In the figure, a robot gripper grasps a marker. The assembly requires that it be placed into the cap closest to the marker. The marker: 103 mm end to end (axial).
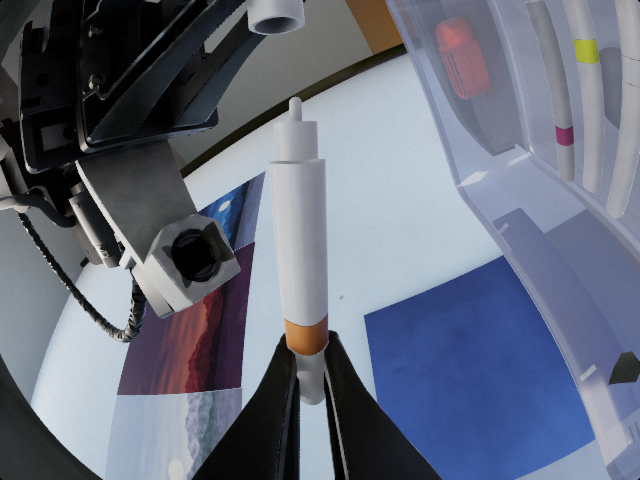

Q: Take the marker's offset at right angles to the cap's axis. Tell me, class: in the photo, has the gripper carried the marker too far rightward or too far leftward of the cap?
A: It has carried it too far rightward.
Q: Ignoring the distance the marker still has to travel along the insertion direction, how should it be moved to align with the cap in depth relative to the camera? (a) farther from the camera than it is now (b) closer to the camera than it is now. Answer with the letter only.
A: a
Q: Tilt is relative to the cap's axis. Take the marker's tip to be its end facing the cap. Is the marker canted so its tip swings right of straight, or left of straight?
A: Right
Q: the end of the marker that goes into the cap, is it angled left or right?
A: right
